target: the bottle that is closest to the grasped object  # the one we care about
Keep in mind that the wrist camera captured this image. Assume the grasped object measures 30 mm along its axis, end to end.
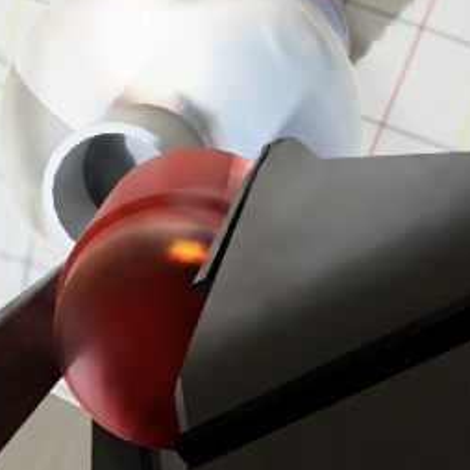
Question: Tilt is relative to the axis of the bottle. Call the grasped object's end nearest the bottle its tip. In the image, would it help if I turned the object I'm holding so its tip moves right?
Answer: Yes

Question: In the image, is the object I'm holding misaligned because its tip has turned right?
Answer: No

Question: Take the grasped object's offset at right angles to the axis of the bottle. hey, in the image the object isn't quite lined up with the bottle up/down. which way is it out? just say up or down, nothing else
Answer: down

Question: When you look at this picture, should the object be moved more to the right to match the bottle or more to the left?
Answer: left

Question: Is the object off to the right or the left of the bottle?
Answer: It's off to the right.
